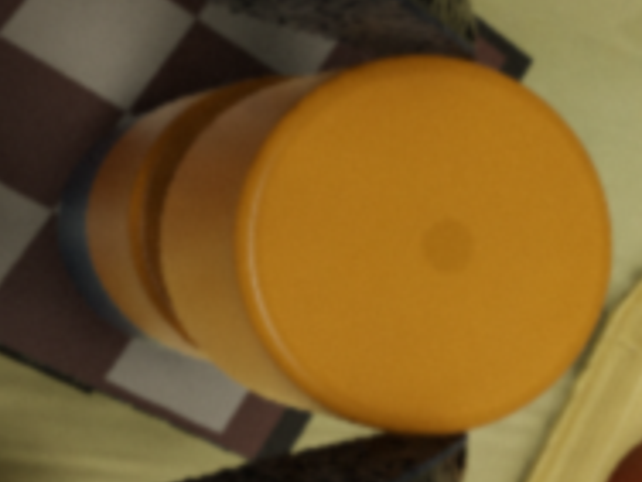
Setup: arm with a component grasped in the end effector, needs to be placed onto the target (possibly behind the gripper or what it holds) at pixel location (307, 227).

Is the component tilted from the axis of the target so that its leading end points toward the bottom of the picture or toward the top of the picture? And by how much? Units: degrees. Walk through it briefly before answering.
Leading end at (347, 244)
30 mm back along its center line: (427, 246)
If it were straight, that would be at (421, 247)
The difference has a component of 0.8 px toward the top of the picture
At about 6.87 px/mm, that's 0.8 / 6.87 = 0.1 mm
Its tail end leans asin(0.1 / 30) = 0° that way
So: 0°
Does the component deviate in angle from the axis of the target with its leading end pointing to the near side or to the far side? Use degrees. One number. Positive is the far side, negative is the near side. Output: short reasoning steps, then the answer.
If it were straight, the component would be seen about 19° from end-on
It's seen about 20° from end-on
Its tail end leans 20 - 19 = 1° to the far side, so its leading end points to the near side
So: -1
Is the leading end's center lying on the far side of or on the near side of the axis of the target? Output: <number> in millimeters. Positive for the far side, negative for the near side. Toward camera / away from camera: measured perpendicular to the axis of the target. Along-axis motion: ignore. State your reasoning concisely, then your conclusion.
Leading end at (347, 244), target at (307, 227)
Gap along the axis ≈ 27.8 mm
Pushed straight on, it lands at (291, 242)
Its miss has a component of 16.0 px to the near side
Scale that way ≈ 6.05 px/mm
Offset = 16.0 / 6.05 = 2.6 mm
So: -2.6
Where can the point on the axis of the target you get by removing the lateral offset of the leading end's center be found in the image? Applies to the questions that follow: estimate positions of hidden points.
(365, 228)
